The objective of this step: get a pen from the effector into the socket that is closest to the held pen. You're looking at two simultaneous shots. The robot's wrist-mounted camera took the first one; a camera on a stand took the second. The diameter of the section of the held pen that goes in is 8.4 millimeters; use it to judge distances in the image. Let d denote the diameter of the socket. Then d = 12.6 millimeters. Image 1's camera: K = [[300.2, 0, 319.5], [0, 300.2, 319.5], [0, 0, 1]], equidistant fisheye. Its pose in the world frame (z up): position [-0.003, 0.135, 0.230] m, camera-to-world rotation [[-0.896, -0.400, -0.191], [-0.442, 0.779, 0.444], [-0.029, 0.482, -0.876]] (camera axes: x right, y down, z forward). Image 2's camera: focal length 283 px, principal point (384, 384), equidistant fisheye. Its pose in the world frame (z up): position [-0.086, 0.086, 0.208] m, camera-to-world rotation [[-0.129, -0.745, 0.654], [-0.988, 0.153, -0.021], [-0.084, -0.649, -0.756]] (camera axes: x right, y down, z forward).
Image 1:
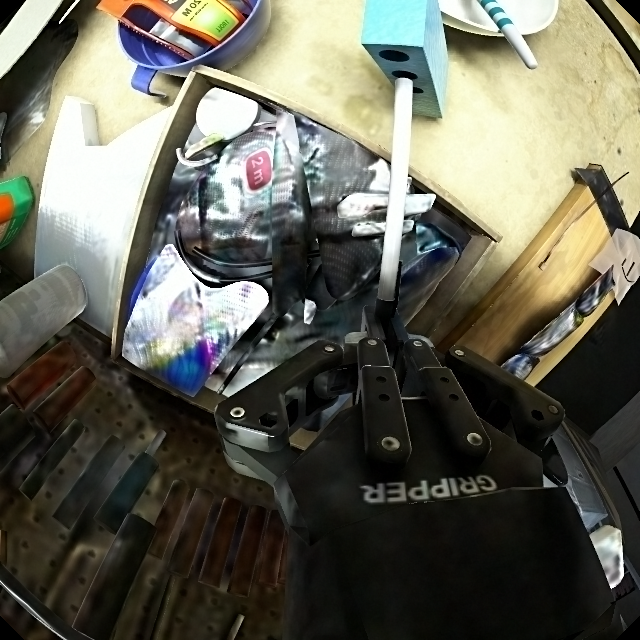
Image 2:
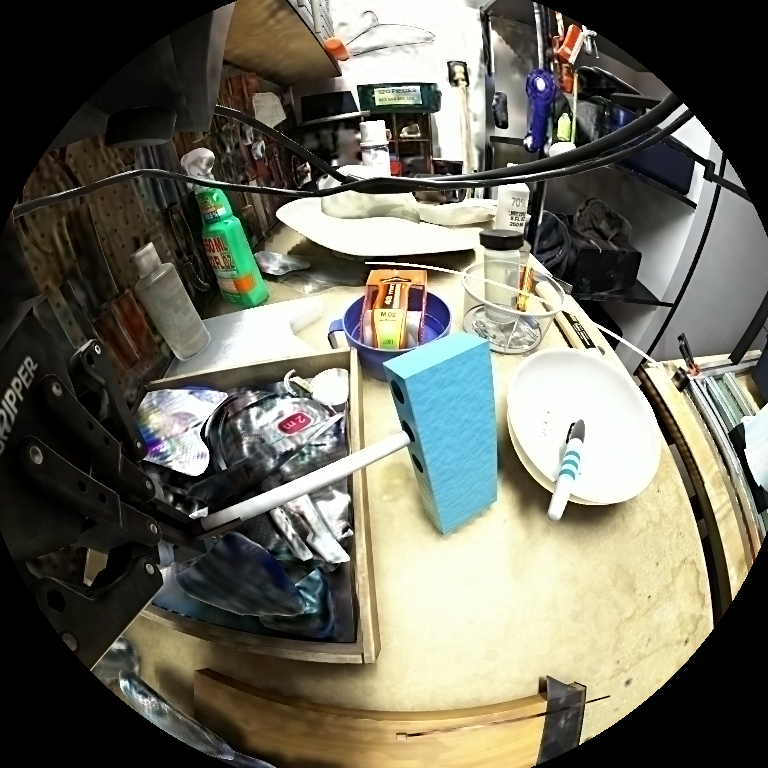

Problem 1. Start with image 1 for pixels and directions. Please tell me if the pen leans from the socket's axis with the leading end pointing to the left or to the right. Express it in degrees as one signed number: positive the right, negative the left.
-4
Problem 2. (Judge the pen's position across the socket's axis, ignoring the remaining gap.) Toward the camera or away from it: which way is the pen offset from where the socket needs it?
Away
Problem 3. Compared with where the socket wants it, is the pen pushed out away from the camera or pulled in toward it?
Pushed out
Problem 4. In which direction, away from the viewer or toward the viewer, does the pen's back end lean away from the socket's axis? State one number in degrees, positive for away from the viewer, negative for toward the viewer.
-6
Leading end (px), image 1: (404, 80)
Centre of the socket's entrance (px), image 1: (404, 75)
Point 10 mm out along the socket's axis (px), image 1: (402, 93)
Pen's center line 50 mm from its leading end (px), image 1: (398, 175)
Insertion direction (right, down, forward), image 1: [0.11, -0.87, -0.48]
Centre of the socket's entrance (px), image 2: (408, 431)
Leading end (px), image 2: (406, 437)
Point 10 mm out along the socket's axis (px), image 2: (391, 439)
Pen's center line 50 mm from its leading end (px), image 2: (316, 479)
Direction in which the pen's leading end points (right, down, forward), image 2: [0.86, -0.36, 0.35]
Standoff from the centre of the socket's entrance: 1.9 mm
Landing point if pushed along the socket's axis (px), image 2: (409, 435)
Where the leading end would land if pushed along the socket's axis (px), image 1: (404, 77)
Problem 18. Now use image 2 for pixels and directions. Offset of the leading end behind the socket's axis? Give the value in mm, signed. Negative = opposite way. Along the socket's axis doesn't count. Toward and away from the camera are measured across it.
+2.7
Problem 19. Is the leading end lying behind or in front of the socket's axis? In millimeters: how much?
Behind, 2.7 mm
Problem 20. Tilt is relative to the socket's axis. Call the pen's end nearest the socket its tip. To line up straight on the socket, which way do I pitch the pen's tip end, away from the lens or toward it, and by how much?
Toward the lens, 7°
